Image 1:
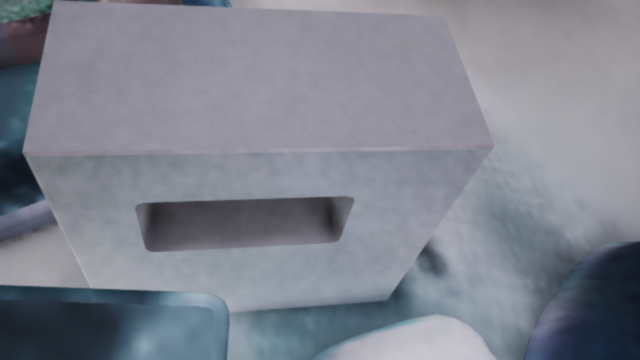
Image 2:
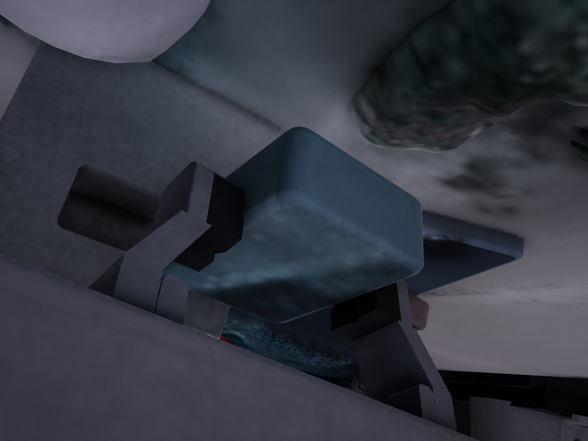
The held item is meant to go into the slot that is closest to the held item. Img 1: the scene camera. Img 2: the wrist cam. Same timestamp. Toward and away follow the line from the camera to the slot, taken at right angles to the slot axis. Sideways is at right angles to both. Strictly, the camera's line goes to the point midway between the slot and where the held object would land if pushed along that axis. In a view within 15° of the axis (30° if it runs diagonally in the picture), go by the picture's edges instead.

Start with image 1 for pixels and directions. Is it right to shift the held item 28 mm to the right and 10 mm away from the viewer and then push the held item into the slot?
No. Swing the held item's back end 5 deg to the right and 15 deg toward the viewer, pivoting on its leading end. Then make that move, and slide it straight in.
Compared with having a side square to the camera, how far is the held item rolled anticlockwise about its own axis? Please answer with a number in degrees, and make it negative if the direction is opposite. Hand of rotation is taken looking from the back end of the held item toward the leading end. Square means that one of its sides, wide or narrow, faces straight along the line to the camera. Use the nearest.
11
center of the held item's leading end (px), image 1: [106, 295]
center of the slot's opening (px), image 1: [247, 225]
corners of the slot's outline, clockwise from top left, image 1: [133, 203], [357, 195], [338, 242], [145, 252]
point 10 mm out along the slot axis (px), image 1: [250, 264]
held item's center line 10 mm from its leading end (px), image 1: [97, 352]
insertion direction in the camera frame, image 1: [-0.13, -0.83, 0.54]
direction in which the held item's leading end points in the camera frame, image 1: [0.01, -0.94, 0.34]
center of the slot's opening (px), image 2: [139, 220]
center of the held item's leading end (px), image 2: [225, 274]
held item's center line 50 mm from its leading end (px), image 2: [330, 216]
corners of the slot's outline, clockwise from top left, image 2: [82, 161], [213, 216], [193, 276], [54, 225]
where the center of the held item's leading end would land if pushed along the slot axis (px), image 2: [203, 280]
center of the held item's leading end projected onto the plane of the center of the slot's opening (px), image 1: [113, 203]
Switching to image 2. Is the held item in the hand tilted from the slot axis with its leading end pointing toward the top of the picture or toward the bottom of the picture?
down
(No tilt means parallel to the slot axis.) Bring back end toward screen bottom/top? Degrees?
Toward screen bottom, 6°
